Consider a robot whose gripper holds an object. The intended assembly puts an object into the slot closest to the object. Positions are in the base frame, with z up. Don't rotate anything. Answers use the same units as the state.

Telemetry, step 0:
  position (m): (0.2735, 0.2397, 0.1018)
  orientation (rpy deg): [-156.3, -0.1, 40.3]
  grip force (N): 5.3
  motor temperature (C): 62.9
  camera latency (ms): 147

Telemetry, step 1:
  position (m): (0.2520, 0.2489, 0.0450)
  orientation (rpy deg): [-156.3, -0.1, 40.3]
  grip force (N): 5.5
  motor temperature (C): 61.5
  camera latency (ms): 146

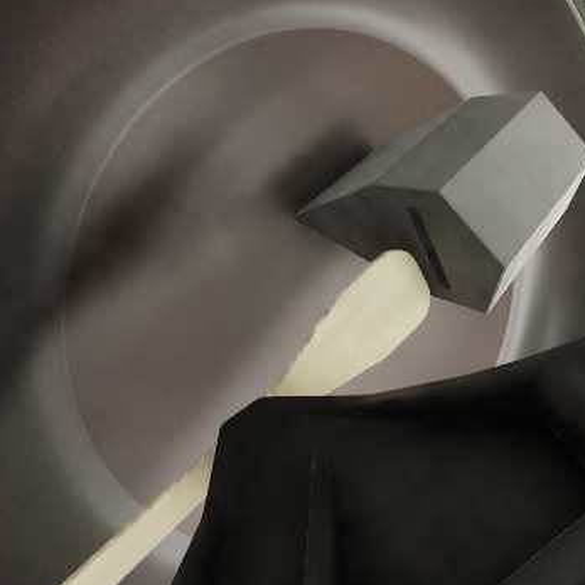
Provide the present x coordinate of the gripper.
0.2520

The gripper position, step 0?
(0.2735, 0.2397, 0.1018)
